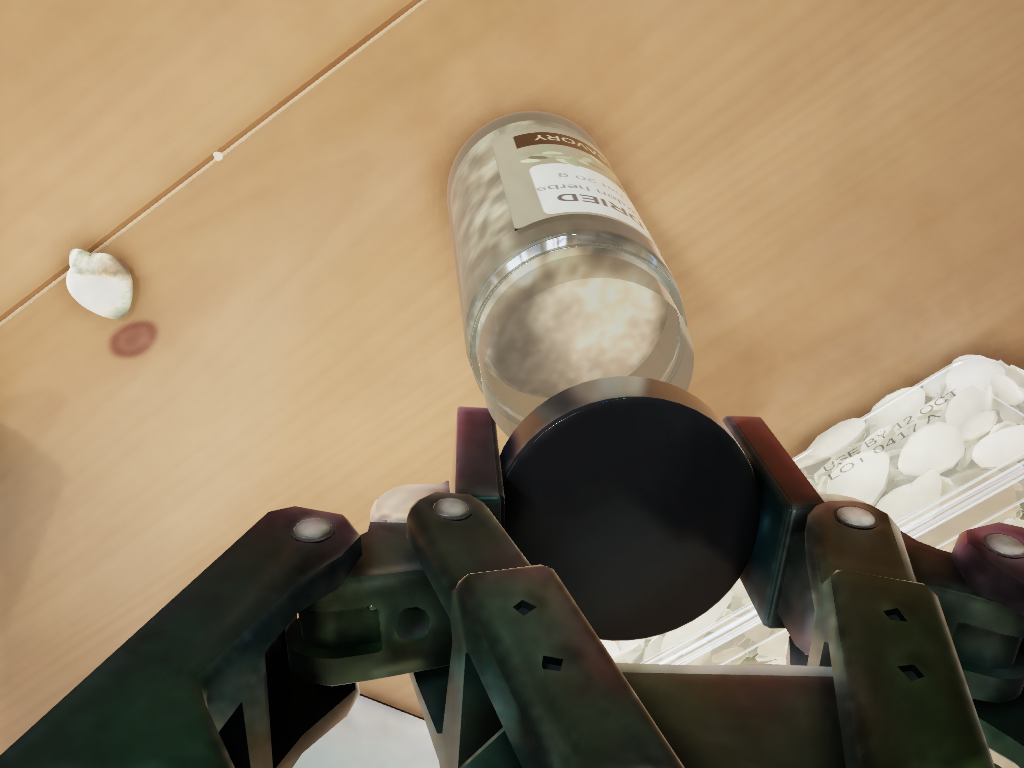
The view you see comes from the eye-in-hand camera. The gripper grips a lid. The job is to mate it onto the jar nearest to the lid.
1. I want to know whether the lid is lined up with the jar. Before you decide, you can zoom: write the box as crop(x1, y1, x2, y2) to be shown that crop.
crop(320, 188, 900, 768)
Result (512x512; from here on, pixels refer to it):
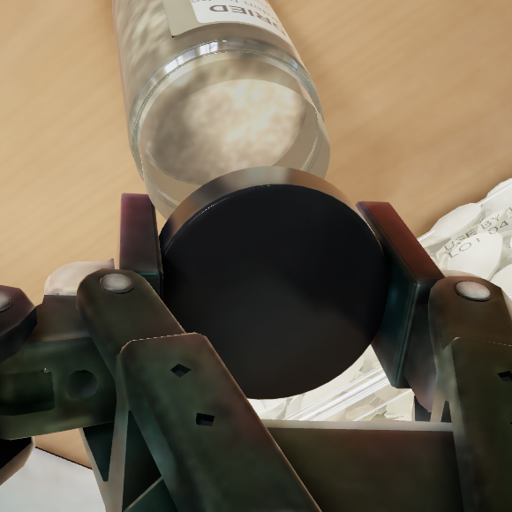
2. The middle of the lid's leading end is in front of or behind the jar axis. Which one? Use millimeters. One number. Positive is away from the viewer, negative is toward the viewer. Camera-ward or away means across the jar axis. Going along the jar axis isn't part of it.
19.6
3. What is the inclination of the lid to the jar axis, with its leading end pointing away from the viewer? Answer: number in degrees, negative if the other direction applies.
15
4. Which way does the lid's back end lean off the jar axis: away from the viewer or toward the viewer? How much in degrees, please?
Toward, 15 degrees
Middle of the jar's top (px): [237, 165]
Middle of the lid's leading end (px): [262, 272]
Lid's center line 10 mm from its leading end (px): [271, 296]
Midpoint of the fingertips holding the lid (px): [248, 235]
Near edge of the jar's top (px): [210, 84]
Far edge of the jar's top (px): [260, 236]
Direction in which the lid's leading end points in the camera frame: [-0.05, -0.31, 0.95]
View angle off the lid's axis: 27 degrees
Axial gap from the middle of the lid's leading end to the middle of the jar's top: 8.8 mm
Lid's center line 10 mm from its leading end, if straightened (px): [274, 307]
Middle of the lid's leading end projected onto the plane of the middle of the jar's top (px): [253, 244]
